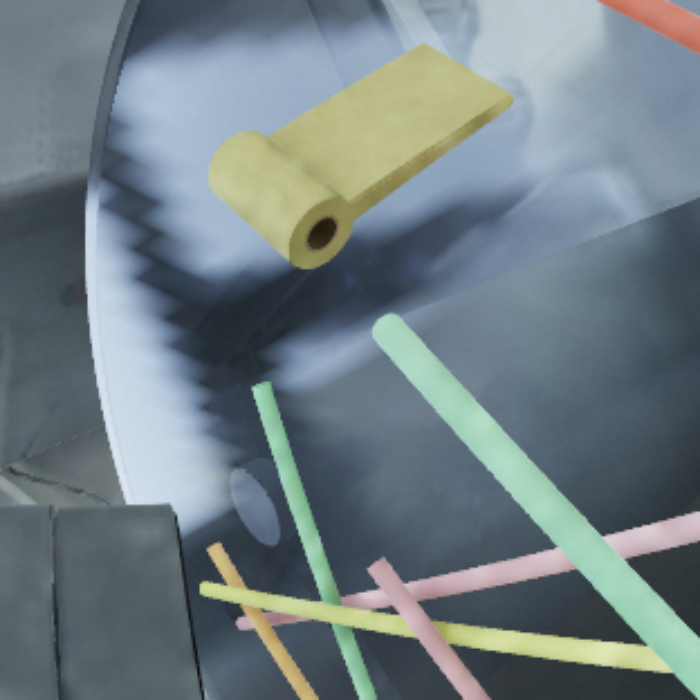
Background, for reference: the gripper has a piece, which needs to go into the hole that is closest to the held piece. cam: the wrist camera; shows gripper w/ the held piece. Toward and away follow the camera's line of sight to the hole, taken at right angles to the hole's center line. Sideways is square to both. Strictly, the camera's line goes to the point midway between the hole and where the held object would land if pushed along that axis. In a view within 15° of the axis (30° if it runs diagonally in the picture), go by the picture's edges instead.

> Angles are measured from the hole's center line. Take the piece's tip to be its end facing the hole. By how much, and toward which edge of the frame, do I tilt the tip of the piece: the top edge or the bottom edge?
6° toward the bottom edge

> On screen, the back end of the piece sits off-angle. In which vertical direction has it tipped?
Down

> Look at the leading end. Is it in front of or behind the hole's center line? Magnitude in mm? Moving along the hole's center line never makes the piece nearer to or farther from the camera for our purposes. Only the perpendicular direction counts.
9 mm behind

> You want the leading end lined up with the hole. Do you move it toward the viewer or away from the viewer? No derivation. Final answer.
Toward

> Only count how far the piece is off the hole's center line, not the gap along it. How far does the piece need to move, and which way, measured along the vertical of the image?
5 mm toward the top

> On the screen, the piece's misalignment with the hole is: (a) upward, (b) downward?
(b) downward
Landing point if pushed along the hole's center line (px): (324, 273)
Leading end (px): (385, 326)
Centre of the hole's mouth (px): (322, 233)
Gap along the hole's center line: 18 mm
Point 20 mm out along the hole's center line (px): (393, 293)

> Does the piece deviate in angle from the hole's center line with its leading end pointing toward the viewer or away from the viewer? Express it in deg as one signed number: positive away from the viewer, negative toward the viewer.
7
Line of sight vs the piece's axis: 53 degrees
